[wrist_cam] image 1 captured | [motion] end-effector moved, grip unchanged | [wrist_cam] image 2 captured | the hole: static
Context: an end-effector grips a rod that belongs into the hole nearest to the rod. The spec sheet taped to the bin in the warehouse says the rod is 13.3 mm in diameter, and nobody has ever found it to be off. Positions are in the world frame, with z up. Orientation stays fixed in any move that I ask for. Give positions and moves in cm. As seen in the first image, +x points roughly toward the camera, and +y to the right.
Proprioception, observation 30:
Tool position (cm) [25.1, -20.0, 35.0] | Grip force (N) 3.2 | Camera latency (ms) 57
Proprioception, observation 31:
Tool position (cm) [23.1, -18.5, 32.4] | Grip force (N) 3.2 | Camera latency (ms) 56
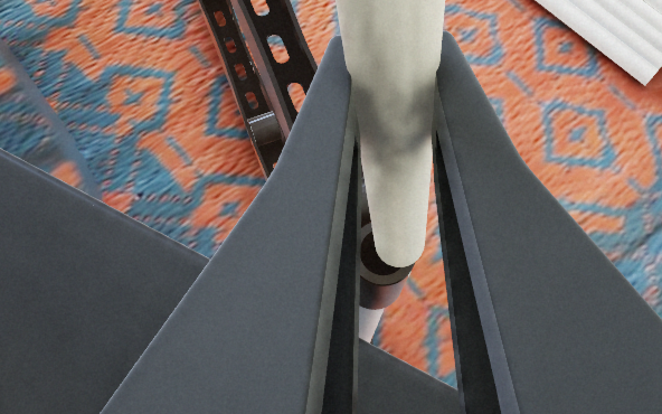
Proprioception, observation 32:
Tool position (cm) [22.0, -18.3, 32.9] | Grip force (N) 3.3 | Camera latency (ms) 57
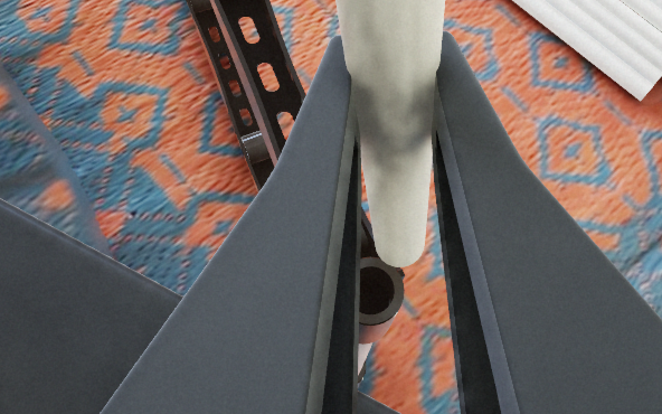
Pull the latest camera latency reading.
57 ms
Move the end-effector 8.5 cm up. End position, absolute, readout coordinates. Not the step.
[22.0, -18.3, 41.4]
